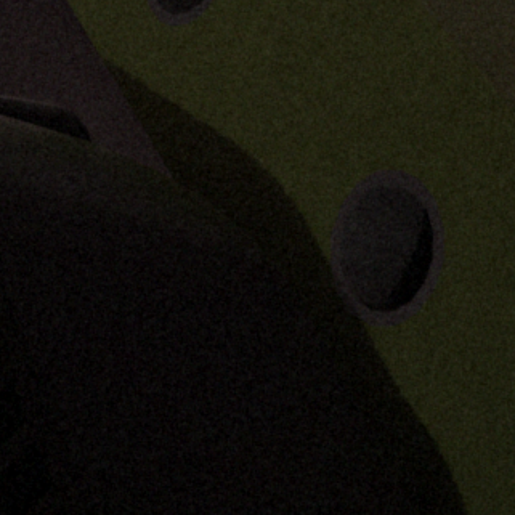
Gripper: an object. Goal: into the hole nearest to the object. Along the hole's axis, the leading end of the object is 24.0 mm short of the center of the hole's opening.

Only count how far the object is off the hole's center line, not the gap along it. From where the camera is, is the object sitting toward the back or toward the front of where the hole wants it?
back
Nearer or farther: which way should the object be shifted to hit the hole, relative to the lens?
Nearer
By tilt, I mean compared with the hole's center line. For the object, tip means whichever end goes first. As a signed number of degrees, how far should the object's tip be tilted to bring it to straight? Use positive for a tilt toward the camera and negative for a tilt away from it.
+11°
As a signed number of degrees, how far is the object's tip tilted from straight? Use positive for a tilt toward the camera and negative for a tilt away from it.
-11°
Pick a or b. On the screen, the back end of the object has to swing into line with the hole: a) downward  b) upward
b
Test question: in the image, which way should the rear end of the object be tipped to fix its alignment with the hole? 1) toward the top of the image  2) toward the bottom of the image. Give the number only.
1
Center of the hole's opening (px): (385, 246)
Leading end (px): (60, 162)
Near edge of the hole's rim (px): (432, 259)
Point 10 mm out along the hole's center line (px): (284, 221)
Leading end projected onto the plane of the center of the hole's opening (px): (306, 225)
